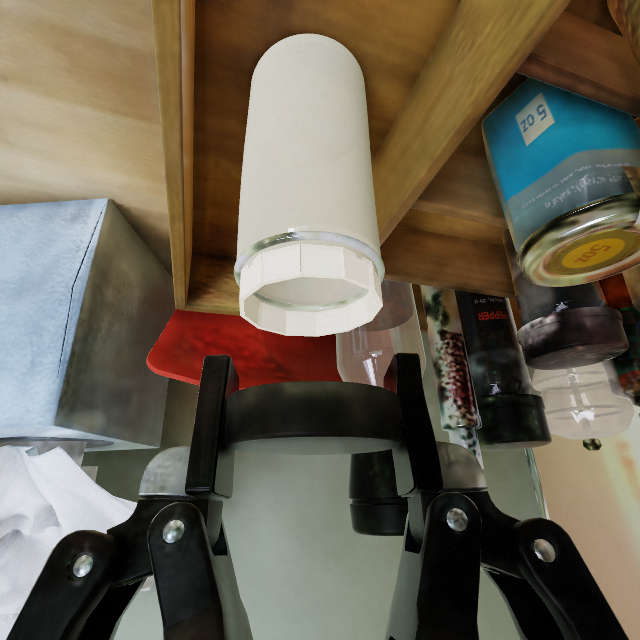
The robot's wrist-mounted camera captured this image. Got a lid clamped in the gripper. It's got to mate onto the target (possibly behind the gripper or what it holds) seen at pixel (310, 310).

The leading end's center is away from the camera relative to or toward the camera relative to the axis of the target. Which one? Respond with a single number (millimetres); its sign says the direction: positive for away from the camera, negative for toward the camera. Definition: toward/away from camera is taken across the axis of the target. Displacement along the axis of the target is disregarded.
6.4
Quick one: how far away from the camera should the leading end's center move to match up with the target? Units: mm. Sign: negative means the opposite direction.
-6.4
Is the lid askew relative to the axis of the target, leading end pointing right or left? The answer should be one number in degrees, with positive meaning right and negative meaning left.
1
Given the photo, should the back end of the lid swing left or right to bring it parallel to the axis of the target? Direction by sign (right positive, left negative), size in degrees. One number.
1
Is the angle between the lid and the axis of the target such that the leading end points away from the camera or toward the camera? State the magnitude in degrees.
0 degrees
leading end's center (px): (313, 401)
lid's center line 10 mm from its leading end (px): (314, 436)
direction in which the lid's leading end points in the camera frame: [-0.02, -0.91, 0.41]
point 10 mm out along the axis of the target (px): (311, 340)
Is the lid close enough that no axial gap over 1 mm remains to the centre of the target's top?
no
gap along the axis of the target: 27.0 mm
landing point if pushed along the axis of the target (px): (311, 319)
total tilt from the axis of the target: 1 degree
